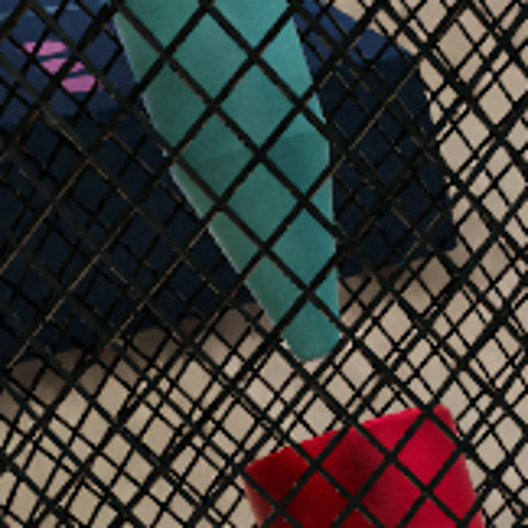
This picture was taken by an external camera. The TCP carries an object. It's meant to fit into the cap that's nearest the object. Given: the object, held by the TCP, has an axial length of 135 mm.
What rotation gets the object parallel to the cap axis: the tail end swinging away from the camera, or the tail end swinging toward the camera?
away
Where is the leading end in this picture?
[321, 358]
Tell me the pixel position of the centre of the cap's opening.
[344, 437]
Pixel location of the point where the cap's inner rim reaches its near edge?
[341, 428]
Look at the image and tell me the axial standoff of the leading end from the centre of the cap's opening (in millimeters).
4.8 mm
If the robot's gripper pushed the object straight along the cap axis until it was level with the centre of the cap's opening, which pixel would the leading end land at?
[342, 422]
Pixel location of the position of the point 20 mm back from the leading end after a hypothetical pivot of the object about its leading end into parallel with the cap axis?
[233, 93]
